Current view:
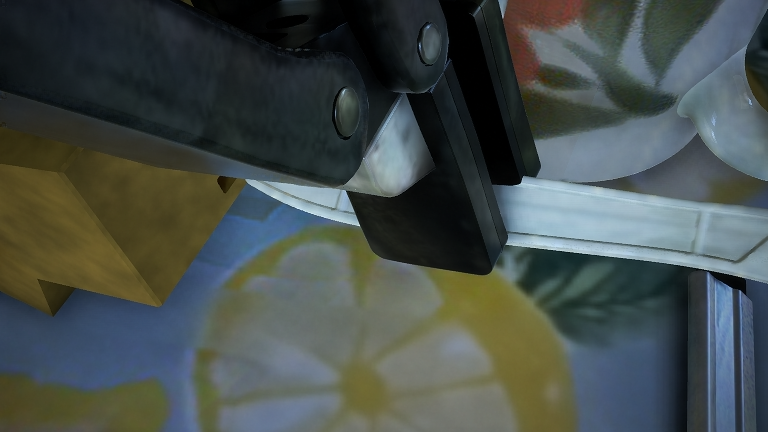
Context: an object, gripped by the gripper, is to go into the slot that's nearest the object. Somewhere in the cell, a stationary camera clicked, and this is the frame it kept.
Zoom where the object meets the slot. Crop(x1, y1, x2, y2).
crop(170, 120, 300, 250)
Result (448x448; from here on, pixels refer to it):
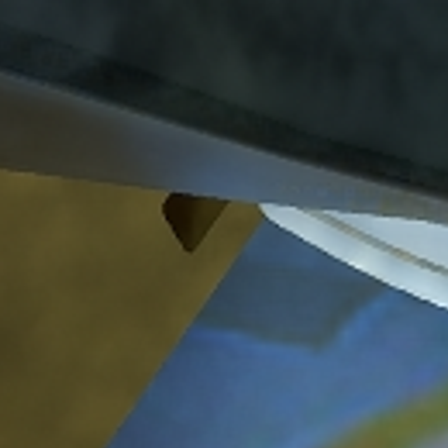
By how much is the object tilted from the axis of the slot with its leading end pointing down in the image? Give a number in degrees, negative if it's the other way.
0
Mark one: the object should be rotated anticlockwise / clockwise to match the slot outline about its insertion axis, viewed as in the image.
clockwise
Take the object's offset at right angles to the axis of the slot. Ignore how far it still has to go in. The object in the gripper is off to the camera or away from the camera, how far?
Away from the camera, 1.1 mm.
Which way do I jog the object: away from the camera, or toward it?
toward
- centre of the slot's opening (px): (229, 154)
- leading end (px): (272, 189)
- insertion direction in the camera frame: [-0.86, -0.13, 0.50]
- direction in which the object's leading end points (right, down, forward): [-0.85, -0.13, 0.51]
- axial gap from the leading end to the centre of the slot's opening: 2.2 mm
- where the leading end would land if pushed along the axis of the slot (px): (239, 184)
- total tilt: 0 degrees
